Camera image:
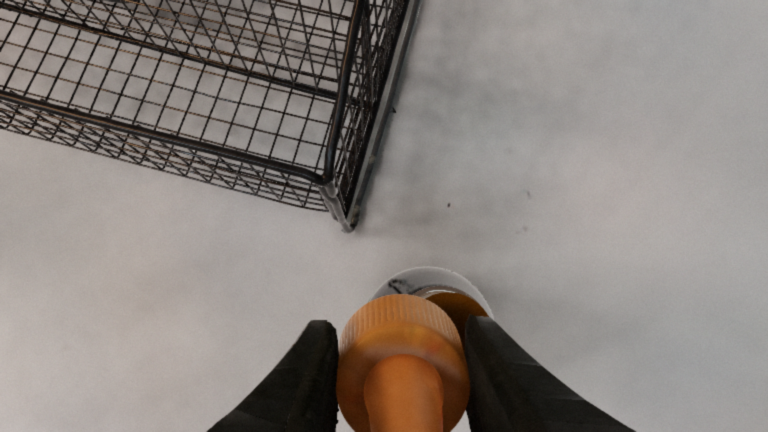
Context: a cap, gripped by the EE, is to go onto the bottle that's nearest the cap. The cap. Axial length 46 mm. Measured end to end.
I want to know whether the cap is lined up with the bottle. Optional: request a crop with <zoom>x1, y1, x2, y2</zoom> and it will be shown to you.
<zoom>260, 142, 550, 432</zoom>
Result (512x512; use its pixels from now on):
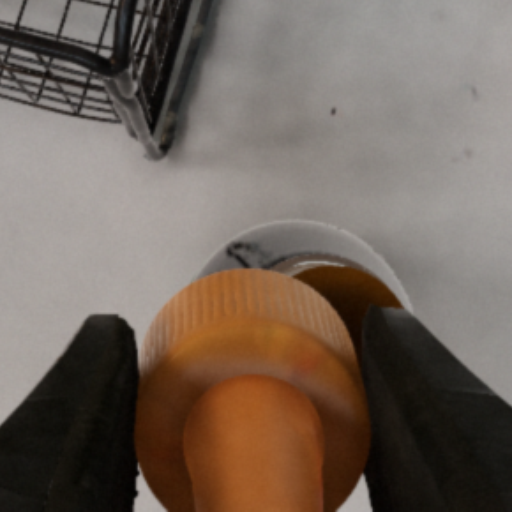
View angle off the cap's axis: 23.6°
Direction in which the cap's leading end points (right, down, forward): [-0.01, -0.14, 0.99]

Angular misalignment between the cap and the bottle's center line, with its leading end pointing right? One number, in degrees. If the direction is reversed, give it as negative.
-0.5
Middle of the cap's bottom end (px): (246, 371)

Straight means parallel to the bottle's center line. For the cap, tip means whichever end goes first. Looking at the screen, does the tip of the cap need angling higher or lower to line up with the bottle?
Lower

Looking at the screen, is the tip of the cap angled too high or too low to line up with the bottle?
Too high
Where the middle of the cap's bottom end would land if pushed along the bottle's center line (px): (245, 368)
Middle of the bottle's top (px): (334, 346)

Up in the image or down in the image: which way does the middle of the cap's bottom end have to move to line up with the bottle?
Up

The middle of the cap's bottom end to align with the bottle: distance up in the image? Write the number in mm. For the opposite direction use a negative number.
3.2

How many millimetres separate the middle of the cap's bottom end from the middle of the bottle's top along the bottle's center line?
Can't tell exactly when looking along the axis: about 3 to 19 mm. A side view would help.
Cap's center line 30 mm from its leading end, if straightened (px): (254, 384)
